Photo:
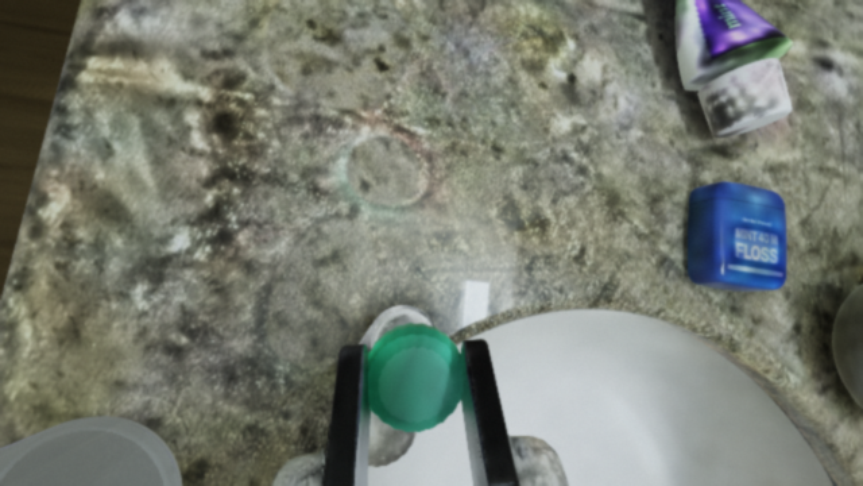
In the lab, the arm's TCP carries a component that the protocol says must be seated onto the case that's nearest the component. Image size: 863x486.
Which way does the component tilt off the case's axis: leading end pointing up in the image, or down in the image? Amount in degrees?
Up, 7°
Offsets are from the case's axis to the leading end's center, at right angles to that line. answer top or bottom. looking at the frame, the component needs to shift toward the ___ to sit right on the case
top
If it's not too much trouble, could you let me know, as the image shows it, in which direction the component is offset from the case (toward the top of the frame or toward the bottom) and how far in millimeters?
Toward the bottom of the frame, 4.6 mm
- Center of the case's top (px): (404, 343)
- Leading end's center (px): (414, 372)
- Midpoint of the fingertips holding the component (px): (414, 356)
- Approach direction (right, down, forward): [-0.12, 0.13, 0.98]
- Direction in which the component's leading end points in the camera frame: [-0.10, 0.02, 0.99]
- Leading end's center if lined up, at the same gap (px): (408, 357)
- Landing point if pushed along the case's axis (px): (408, 354)
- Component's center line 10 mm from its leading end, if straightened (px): (416, 380)
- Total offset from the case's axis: 0.50 cm
